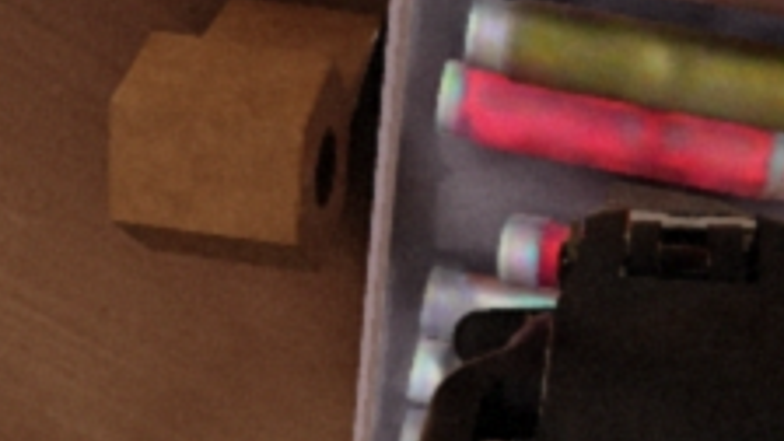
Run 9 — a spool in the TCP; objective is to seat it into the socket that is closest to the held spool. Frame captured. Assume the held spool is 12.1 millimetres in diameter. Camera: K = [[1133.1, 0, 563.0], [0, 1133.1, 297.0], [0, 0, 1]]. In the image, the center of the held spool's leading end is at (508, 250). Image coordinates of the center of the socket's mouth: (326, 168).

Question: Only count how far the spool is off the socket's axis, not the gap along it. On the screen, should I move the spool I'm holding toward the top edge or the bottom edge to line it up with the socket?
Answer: top

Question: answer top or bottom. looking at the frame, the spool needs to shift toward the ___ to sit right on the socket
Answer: top

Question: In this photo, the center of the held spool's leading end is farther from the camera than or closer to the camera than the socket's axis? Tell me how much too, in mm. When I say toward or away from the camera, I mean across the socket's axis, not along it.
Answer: Unclear from this view: somewhere between 3.0 mm closer and 8.0 mm farther. I'd look again from closer, or from another side.

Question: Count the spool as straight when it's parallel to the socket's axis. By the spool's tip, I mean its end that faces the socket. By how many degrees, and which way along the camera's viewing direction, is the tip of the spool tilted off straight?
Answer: 11° away from the camera

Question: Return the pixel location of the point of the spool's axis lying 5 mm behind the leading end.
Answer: (537, 253)

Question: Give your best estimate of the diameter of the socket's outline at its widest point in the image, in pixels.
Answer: 82

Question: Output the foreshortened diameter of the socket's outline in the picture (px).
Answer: 19

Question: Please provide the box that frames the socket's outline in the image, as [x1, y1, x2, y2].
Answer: [315, 127, 336, 208]

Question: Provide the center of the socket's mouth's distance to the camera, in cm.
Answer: 19.3 cm

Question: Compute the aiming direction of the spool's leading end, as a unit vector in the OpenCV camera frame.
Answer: [-0.97, -0.13, 0.20]

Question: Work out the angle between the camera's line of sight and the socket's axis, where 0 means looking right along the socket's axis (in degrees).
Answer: 77

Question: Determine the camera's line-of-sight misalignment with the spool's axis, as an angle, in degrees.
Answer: 75

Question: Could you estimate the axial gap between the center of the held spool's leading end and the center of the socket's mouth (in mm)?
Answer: 31.8

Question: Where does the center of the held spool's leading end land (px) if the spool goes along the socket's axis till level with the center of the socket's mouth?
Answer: (319, 223)

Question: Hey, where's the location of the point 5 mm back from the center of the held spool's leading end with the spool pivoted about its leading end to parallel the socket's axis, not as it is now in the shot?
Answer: (538, 254)
